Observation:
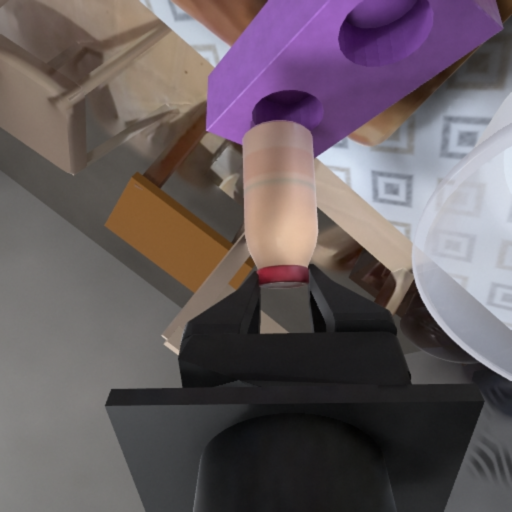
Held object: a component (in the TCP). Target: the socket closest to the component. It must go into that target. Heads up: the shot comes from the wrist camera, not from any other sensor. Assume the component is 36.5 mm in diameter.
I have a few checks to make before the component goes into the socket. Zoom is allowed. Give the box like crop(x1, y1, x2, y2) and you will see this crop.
crop(160, 10, 450, 300)
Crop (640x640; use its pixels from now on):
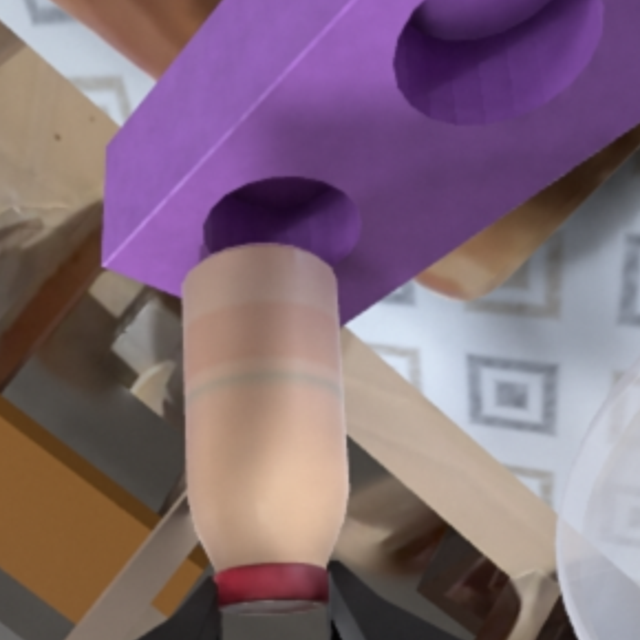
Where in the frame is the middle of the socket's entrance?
(281, 232)
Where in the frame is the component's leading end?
(258, 277)
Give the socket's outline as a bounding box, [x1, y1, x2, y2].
[203, 176, 361, 280]
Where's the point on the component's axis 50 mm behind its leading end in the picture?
(266, 477)
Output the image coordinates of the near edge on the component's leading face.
(256, 239)
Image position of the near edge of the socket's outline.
(281, 176)
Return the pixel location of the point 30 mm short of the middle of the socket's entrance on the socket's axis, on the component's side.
(286, 341)
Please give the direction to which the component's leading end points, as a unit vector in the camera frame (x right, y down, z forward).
[-0.03, -0.98, 0.21]
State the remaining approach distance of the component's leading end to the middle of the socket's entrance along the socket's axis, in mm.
8.4 mm
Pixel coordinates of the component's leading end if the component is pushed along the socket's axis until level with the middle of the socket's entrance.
(257, 248)
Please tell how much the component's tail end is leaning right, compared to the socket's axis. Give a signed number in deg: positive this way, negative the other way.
1
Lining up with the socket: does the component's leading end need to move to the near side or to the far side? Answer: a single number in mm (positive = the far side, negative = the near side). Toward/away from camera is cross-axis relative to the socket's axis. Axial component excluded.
-5.4
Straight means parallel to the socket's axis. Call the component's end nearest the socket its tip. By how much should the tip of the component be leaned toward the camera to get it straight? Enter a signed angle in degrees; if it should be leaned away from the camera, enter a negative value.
-8°
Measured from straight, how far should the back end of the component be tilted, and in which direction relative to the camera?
8°, toward the camera
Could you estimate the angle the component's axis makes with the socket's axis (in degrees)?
8°
